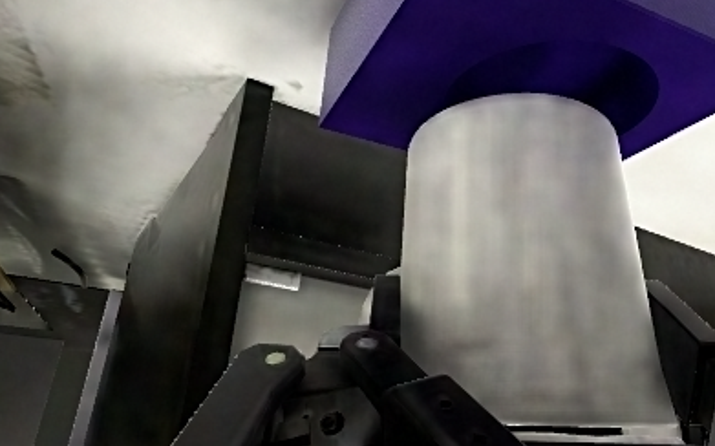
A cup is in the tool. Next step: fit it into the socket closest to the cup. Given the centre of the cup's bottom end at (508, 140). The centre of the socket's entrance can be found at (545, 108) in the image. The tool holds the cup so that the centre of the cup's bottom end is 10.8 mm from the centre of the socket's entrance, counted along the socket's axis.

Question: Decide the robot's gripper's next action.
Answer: Swing the cup's back end 2.3° toward the camera, pivoting on its leading end. Shift the cup 12.2 mm right. Then push it straight in.
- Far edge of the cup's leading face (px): (512, 177)
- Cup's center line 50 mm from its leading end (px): (517, 298)
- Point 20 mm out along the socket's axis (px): (550, 164)
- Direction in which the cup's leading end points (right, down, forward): [0.03, -0.92, 0.38]
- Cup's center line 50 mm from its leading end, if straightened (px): (514, 297)
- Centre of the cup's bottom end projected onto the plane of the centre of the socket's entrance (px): (506, 111)
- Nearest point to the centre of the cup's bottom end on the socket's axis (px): (548, 137)
